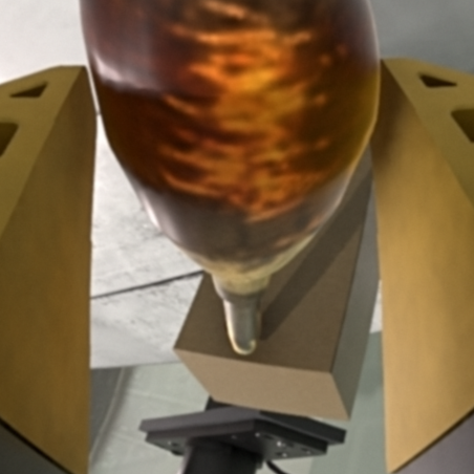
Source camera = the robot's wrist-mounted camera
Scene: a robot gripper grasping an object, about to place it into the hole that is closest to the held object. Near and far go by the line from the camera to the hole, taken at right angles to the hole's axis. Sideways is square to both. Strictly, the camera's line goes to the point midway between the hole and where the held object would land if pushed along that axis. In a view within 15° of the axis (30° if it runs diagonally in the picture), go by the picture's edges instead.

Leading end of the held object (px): [245, 345]
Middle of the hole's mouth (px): [243, 323]
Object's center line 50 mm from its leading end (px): [235, 223]
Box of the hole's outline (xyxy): [225, 307, 261, 338]
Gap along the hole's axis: 1.3 mm
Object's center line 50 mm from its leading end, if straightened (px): [178, 231]
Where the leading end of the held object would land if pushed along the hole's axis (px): [246, 347]

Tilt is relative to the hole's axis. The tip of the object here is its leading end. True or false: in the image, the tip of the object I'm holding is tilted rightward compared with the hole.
False

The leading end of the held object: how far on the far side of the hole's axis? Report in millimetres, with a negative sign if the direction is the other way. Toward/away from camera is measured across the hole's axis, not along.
-7.0
